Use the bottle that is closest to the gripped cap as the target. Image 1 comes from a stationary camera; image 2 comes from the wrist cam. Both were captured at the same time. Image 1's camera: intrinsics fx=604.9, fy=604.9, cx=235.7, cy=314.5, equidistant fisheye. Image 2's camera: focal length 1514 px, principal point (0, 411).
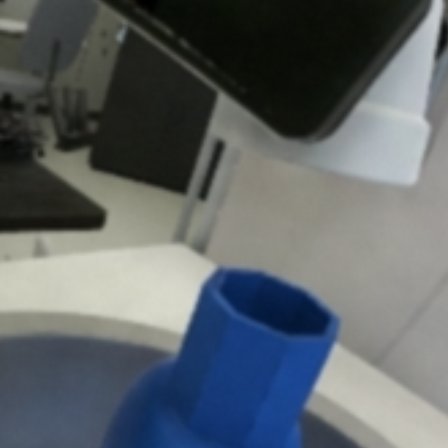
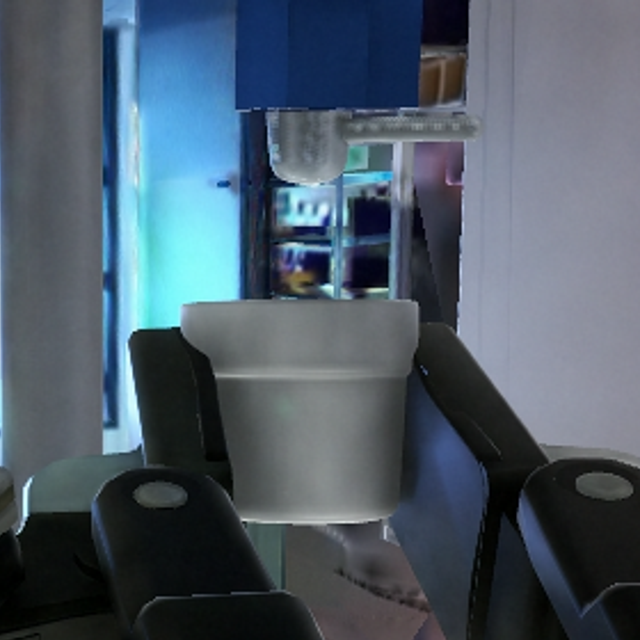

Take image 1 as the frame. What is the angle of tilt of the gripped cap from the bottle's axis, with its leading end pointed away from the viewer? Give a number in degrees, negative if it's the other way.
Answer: -1

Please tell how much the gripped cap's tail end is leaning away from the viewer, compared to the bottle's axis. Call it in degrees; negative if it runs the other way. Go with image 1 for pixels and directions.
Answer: +1

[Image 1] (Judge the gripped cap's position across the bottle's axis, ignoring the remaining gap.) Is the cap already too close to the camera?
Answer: Yes

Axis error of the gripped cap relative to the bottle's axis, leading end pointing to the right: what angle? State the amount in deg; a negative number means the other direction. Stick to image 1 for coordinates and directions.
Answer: +8

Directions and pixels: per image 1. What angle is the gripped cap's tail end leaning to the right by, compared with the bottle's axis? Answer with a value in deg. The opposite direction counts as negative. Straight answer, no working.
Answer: -8

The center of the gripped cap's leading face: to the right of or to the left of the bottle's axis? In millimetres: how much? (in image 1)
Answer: 2.3 mm left

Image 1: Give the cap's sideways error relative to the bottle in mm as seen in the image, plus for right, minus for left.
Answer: -2.3 mm
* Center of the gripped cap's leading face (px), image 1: (313, 156)
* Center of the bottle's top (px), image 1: (274, 301)
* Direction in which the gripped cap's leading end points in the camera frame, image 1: [-0.20, 0.90, 0.38]
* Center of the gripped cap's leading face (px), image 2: (297, 303)
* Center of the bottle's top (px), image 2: (325, 110)
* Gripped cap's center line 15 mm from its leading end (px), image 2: (297, 441)
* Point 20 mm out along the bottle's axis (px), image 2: (321, 296)
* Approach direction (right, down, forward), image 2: [-0.01, -0.99, -0.17]
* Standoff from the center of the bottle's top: 20.5 mm
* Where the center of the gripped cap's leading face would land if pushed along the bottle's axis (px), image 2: (301, 110)
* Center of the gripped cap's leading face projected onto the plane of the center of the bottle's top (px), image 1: (256, 301)
